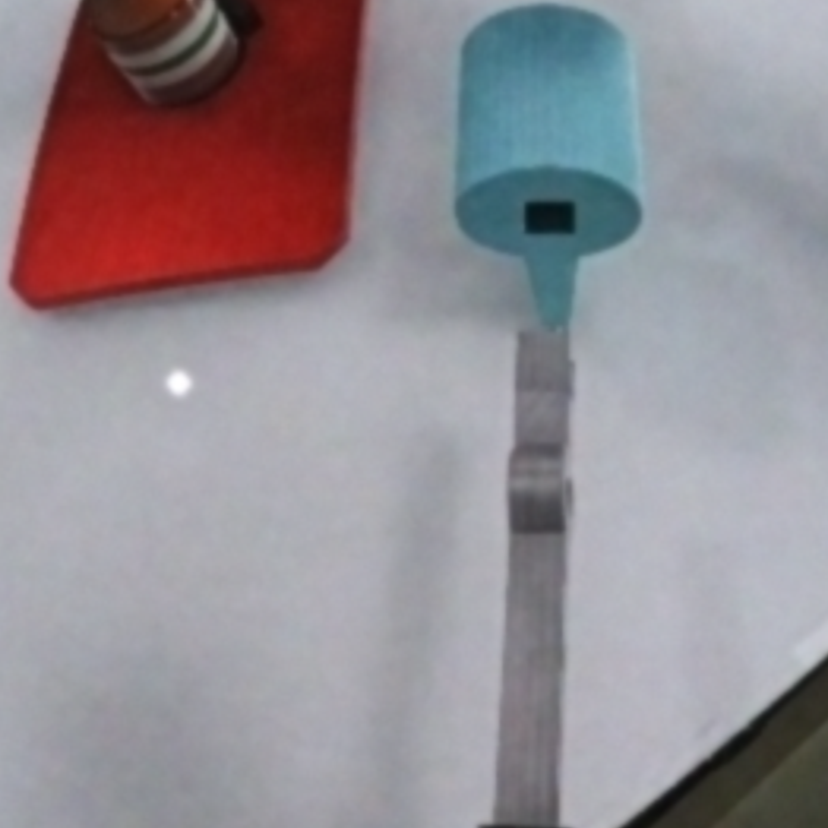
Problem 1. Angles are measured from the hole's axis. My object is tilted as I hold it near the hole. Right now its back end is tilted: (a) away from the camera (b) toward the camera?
b
